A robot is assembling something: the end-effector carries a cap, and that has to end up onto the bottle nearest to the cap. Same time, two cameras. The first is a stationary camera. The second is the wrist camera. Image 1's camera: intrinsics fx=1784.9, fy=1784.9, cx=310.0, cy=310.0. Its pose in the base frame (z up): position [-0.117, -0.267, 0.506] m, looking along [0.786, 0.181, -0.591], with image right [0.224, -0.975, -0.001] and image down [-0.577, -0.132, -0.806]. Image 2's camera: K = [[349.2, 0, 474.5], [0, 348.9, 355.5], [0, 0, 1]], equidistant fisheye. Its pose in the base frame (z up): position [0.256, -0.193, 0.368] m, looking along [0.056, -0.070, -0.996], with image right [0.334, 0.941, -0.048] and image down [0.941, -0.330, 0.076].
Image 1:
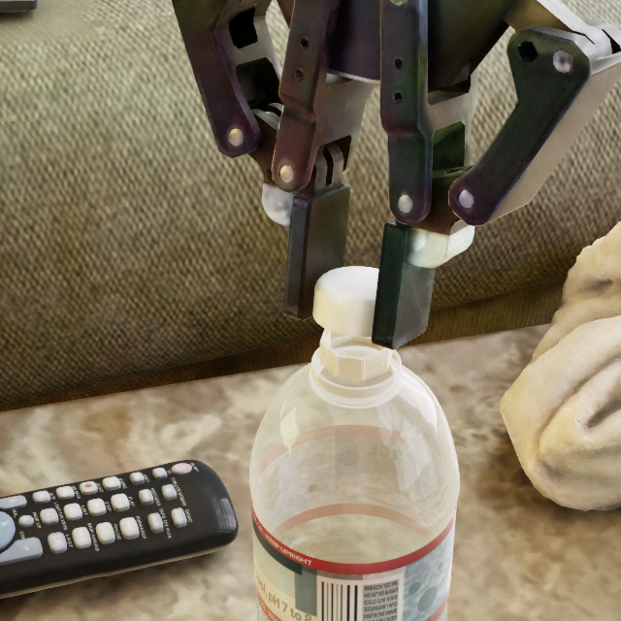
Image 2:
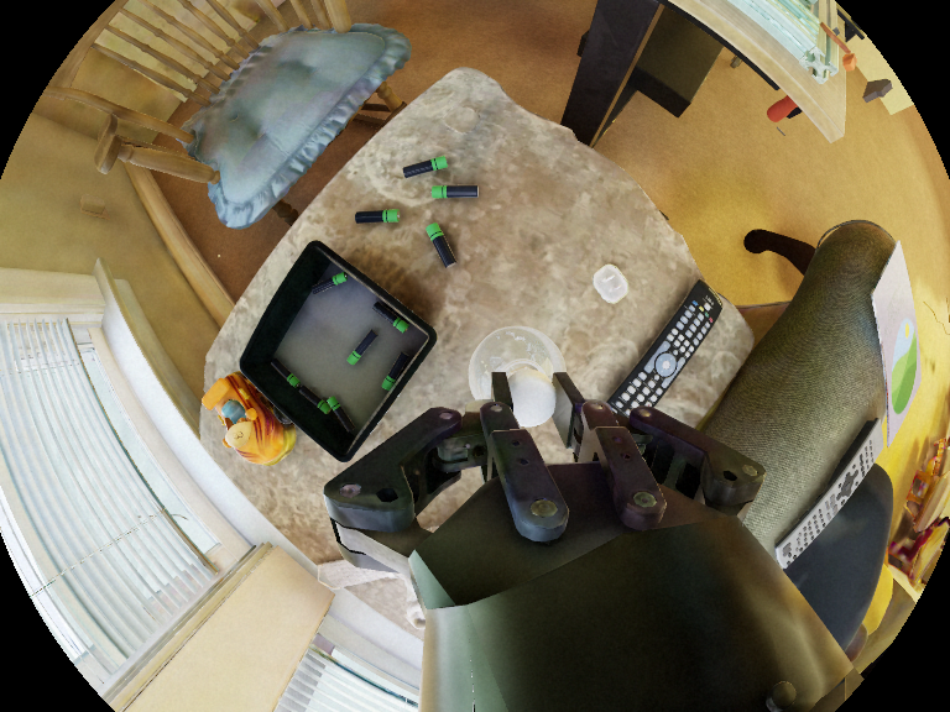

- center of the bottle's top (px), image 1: (356, 337)
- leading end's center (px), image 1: (358, 316)
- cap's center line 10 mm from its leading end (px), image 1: (360, 285)
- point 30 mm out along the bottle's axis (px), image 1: (358, 252)
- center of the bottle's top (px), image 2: (525, 388)
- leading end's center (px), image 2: (527, 394)
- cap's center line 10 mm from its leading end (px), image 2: (530, 402)
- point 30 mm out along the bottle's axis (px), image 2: (531, 400)
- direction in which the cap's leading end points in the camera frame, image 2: [-0.02, -0.26, 0.97]
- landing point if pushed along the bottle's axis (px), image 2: (526, 392)
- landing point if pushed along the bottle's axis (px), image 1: (358, 332)

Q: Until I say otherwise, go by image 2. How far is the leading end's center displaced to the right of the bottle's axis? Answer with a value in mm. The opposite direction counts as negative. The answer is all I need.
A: 0.7

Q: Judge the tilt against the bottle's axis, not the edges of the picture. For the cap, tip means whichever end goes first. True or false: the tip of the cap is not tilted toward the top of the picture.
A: False

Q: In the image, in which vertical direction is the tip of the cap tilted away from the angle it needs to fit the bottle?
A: Up

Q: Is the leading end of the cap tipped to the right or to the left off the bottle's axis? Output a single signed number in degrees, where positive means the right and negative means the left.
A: -4

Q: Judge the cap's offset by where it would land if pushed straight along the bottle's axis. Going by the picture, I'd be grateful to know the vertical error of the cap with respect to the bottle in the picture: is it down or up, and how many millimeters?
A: Down, 2.3 mm

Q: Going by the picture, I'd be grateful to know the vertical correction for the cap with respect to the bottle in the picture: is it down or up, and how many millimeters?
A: Up, 2.3 mm

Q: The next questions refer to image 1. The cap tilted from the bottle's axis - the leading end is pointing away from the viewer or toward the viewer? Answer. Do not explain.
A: toward

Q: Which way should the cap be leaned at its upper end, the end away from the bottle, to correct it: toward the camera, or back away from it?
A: Toward the camera

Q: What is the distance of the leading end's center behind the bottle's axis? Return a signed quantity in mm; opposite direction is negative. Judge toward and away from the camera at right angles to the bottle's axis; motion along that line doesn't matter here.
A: 2.3

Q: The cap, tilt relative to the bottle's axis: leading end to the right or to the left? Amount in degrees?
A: 2° left
